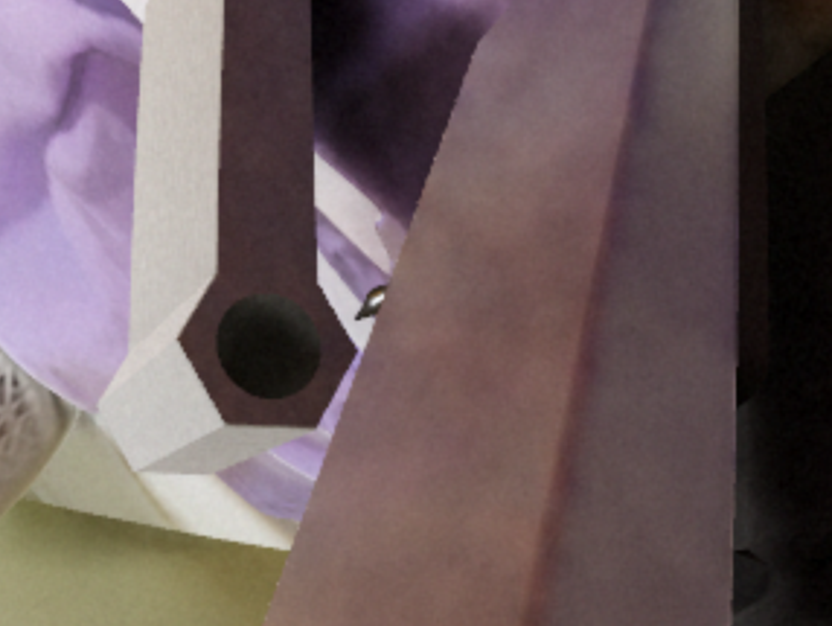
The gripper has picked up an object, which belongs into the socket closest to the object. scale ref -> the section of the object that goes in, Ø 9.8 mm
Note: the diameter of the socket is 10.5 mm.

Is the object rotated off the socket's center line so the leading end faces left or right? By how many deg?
Left, 4.7 deg
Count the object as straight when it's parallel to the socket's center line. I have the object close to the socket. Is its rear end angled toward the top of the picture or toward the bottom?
Top
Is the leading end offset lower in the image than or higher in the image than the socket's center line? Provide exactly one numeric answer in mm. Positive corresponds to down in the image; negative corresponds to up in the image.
-3
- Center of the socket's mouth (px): [269, 345]
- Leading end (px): [355, 319]
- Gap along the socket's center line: 3 mm
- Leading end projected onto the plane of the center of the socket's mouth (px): [345, 325]
